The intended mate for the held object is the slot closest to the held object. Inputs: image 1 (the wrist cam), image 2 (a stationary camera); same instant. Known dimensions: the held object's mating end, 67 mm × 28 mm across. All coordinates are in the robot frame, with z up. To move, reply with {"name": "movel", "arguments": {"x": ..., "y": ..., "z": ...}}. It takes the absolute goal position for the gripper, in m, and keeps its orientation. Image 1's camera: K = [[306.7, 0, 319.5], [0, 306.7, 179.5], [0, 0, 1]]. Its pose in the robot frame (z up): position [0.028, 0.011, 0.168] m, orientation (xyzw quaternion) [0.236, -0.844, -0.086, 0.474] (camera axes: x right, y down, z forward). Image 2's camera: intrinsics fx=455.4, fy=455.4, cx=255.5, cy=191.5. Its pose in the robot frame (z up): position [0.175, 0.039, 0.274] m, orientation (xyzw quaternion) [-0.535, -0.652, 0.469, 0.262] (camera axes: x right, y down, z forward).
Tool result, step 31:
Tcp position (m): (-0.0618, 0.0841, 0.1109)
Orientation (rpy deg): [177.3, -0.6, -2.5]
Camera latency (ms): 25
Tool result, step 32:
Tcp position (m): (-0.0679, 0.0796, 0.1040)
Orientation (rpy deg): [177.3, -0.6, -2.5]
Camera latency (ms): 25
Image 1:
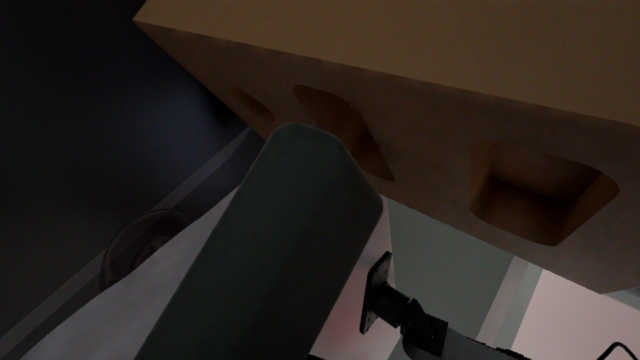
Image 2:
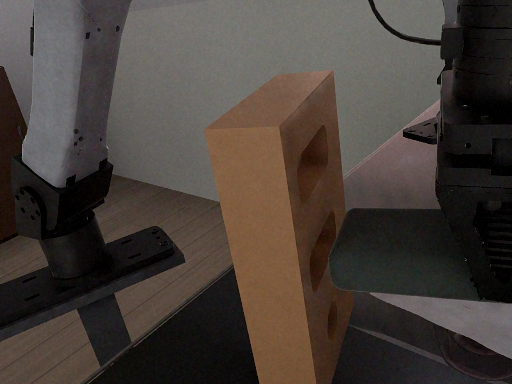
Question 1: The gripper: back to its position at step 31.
{"name": "movel", "arguments": {"x": -0.0618, "y": 0.0841, "z": 0.1109}}
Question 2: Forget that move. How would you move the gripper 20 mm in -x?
{"name": "movel", "arguments": {"x": -0.0879, "y": 0.0796, "z": 0.1040}}
